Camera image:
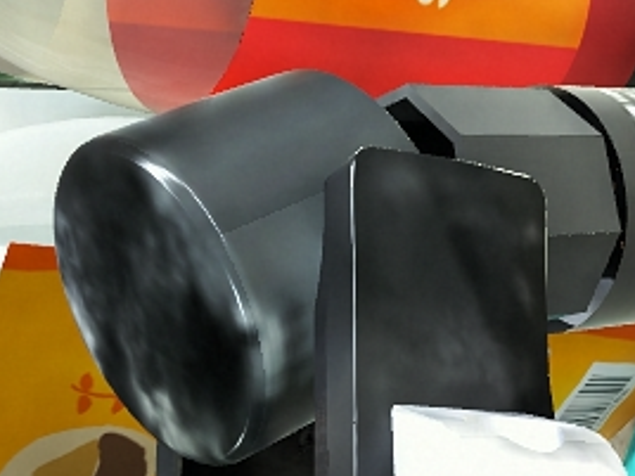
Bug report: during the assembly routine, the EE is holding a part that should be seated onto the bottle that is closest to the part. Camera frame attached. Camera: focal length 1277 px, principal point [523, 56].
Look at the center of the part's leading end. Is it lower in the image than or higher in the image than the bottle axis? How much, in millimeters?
0.2 mm lower
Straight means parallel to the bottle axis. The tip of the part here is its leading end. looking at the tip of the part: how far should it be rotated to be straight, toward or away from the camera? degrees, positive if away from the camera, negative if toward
-3.6°
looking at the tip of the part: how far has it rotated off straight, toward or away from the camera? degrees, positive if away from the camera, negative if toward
+3.6°
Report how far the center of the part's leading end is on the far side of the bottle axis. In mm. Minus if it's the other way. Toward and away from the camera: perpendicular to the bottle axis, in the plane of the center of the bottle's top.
0.3
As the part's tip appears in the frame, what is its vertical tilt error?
Tip tilted up
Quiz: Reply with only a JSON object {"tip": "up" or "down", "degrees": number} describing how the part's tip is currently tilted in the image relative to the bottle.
{"tip": "up", "degrees": 18.3}
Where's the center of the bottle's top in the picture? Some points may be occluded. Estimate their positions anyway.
[395, 214]
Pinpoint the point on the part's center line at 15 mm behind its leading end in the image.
[228, 271]
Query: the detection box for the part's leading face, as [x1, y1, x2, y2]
[245, 67, 458, 364]
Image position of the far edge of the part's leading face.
[256, 224]
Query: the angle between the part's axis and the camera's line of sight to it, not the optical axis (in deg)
55.3
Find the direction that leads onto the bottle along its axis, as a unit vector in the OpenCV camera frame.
[0.75, 0.05, 0.66]
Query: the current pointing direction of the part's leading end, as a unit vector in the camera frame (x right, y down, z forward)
[0.66, -0.26, 0.71]
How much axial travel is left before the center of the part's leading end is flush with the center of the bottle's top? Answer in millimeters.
6.4 mm
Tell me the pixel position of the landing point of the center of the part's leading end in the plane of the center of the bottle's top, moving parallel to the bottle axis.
[393, 215]
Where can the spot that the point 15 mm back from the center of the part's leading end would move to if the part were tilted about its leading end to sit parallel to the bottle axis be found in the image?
[216, 223]
